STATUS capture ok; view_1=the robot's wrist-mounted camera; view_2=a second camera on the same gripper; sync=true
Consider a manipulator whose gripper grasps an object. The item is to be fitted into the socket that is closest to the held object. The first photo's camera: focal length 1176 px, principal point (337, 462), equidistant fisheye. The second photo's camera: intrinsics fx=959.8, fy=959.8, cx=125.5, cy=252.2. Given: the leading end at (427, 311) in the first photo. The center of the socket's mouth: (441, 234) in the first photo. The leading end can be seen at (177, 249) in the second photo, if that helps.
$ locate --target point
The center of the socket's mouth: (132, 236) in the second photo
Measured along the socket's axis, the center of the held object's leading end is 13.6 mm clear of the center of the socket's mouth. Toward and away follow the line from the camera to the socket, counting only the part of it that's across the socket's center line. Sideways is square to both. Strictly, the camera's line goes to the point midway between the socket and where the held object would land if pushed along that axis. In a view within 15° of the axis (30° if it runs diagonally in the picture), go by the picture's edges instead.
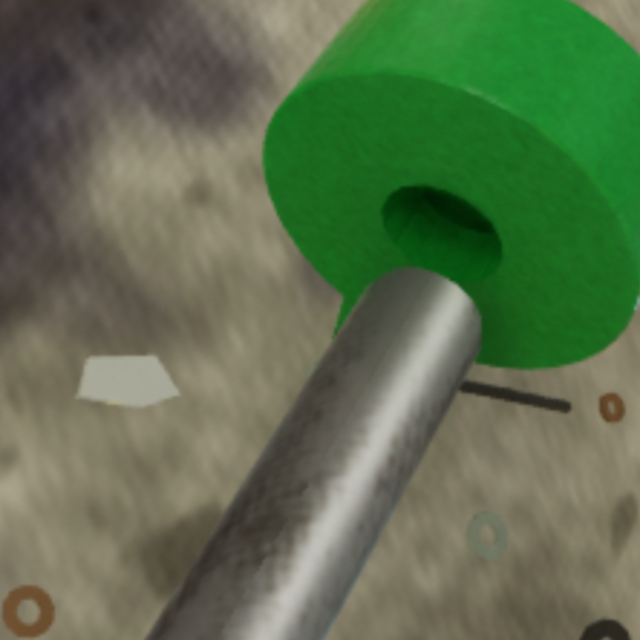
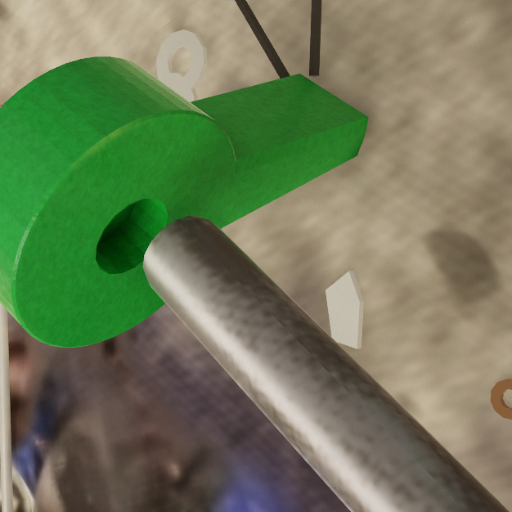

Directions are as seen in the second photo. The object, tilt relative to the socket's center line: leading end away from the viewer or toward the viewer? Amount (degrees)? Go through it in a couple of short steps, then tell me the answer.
If it were straight, the object would be seen about 58° from end-on
It's seen about 54° from end-on
Its back end leans 58 - 54 = 4° toward the viewer, so its leading end points away from the viewer
=> away, 4°
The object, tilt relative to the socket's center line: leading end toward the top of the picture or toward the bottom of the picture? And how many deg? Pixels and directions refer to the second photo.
up, 4°
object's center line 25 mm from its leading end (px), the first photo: (365, 417)
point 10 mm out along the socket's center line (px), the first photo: (417, 274)
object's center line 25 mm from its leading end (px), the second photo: (238, 312)
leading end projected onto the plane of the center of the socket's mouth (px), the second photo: (142, 219)
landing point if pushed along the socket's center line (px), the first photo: (459, 256)
